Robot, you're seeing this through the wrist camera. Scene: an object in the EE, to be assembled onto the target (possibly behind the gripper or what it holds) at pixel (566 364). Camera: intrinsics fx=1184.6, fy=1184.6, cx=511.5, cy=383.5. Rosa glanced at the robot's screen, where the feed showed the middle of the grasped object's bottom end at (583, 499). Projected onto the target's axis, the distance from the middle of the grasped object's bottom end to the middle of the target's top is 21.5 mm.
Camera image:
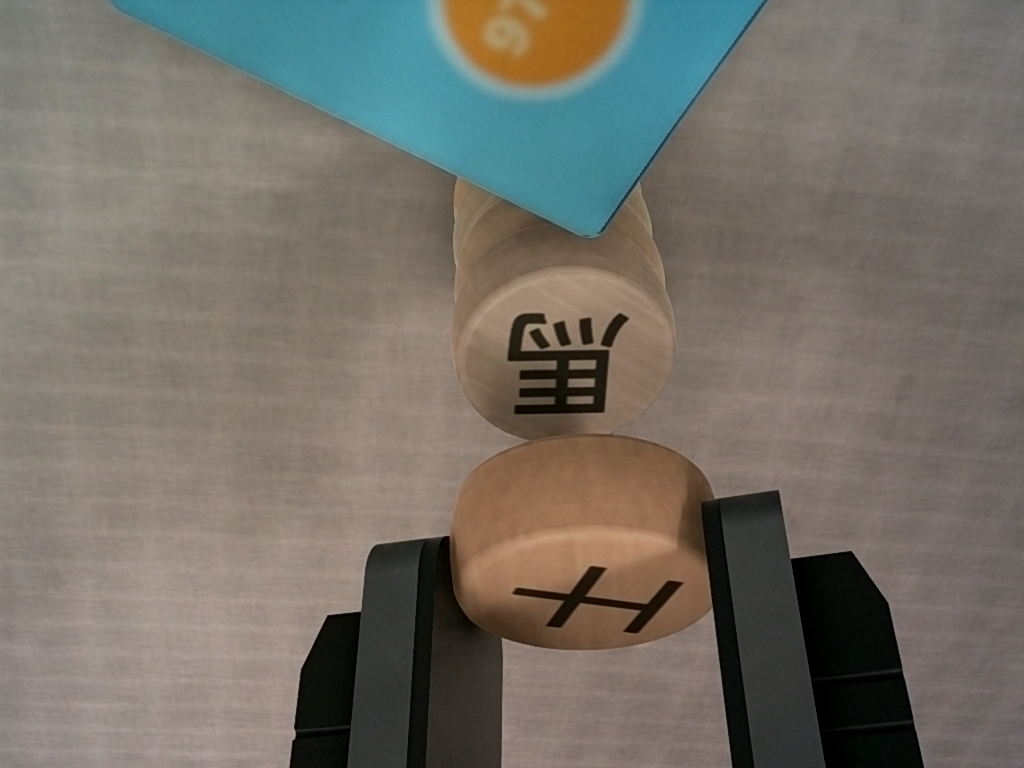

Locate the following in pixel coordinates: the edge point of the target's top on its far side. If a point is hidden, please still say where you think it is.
(577, 447)
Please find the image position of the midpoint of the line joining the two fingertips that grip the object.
(593, 628)
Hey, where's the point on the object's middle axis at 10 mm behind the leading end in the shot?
(587, 595)
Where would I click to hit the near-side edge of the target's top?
(553, 270)
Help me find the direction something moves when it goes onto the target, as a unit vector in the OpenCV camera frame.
[-0.05, -0.61, 0.79]
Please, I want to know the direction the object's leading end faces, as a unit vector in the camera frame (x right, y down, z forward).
[0.00, -0.81, 0.59]
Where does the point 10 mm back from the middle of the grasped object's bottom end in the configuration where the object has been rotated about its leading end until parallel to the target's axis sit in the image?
(594, 576)
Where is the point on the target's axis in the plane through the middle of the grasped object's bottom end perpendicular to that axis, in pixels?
(585, 499)
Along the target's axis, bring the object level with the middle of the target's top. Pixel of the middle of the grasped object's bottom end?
(564, 363)
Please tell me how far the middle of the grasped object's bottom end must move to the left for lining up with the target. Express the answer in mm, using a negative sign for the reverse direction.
-0.2
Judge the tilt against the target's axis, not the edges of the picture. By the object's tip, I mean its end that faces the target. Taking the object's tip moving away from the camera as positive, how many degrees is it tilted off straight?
-16°
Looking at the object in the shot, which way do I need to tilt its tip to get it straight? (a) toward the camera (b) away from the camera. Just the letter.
b
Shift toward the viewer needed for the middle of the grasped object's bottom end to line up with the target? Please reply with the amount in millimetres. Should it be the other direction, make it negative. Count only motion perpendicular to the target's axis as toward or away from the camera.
-0.1
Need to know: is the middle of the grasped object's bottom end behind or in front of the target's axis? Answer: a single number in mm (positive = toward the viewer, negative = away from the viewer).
0.1
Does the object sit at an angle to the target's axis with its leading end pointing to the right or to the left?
right
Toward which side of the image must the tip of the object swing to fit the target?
Left
